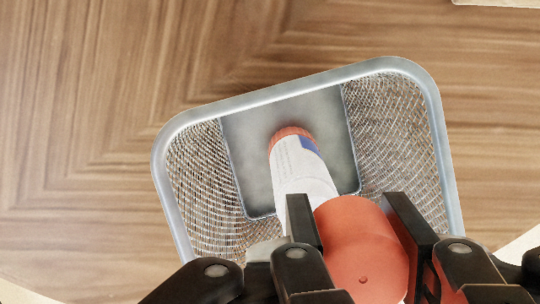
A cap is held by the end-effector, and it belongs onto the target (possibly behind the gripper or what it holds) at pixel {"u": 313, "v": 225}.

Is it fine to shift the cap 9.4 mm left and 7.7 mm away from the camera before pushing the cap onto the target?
Yes. It's already straight, so go ahead.
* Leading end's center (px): (346, 234)
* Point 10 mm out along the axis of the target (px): (316, 237)
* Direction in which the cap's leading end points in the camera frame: [-0.04, -0.31, 0.95]
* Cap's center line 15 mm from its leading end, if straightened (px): (355, 258)
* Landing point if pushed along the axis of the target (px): (331, 198)
